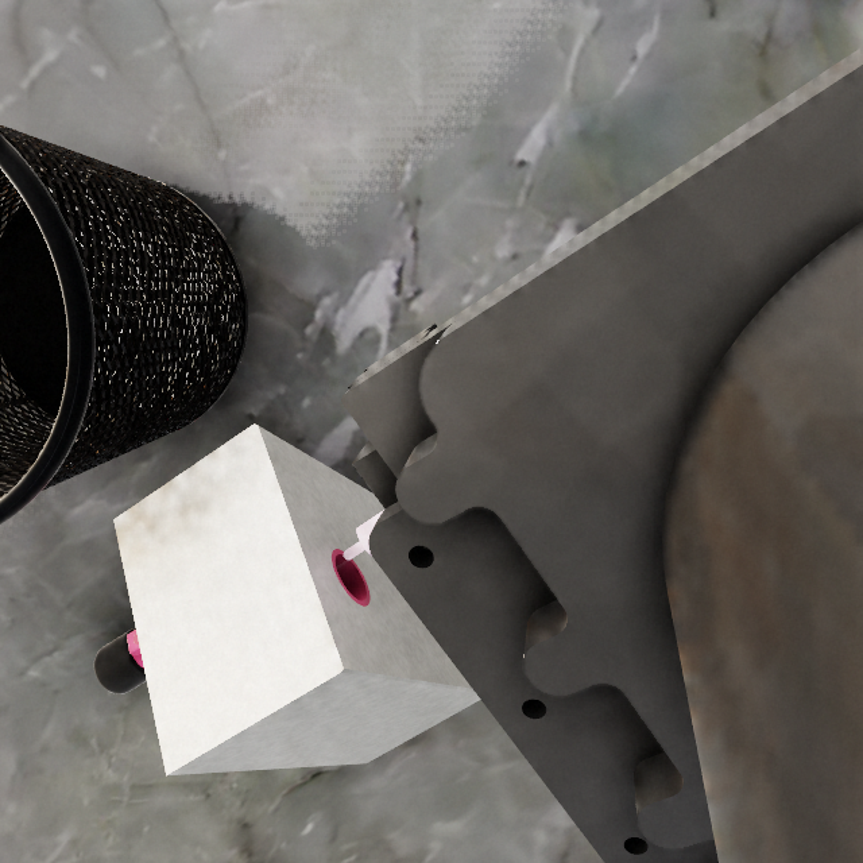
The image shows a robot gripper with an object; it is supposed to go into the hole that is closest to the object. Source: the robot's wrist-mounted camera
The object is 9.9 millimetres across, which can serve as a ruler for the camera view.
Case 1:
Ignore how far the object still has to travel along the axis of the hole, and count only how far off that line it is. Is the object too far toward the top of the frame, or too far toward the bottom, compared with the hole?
Too far toward the top

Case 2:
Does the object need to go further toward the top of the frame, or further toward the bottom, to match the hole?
Further toward the bottom

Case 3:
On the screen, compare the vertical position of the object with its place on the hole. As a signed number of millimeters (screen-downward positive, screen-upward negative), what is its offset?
-4.5 mm
